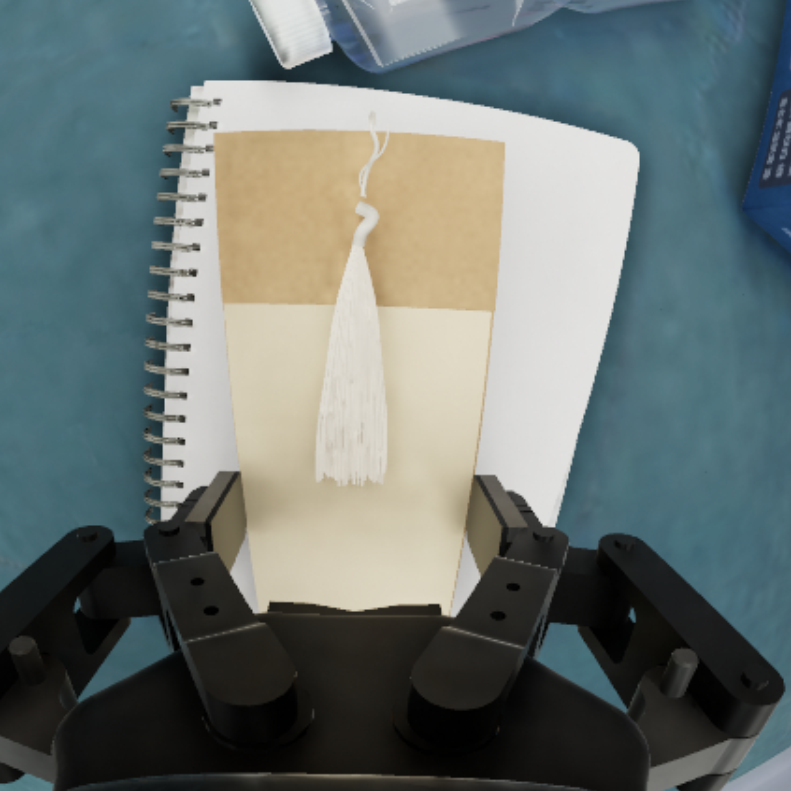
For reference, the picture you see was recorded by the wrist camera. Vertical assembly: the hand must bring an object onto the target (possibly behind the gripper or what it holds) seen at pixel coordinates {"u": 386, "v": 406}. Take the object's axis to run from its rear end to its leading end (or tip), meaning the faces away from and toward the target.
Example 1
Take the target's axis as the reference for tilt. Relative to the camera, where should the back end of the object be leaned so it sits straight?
Toward the camera

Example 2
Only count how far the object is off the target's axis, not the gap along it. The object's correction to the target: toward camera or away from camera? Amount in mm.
Toward camera, 22.3 mm.

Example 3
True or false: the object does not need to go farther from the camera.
True

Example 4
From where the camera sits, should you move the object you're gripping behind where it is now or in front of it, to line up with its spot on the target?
In front

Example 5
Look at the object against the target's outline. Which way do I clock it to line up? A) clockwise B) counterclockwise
A

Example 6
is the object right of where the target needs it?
no

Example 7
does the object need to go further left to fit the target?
no
